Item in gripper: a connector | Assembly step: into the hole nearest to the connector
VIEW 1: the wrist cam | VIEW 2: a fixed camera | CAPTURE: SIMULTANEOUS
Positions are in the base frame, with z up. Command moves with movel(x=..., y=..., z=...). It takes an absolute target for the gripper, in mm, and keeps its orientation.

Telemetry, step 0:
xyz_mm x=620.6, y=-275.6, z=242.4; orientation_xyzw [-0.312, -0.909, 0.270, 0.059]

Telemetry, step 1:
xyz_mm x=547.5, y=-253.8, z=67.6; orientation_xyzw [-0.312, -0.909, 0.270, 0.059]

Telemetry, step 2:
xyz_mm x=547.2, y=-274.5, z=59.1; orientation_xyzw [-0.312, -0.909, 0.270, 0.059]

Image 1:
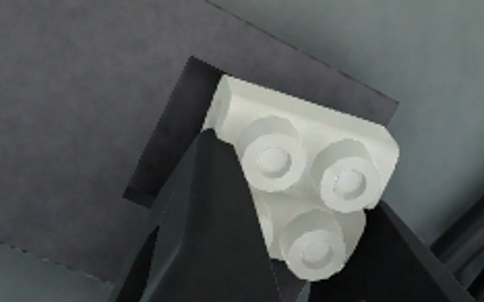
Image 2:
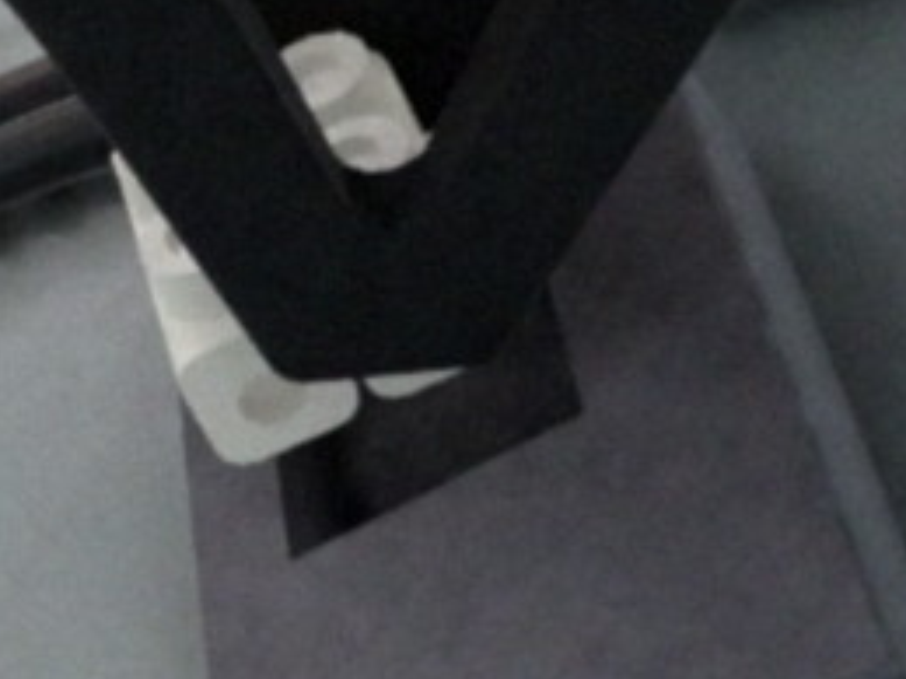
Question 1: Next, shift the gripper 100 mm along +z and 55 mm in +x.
movel(x=602.2, y=-274.5, z=159.1)

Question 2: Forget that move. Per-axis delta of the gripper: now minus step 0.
x=-73.4, y=1.1, z=-183.3
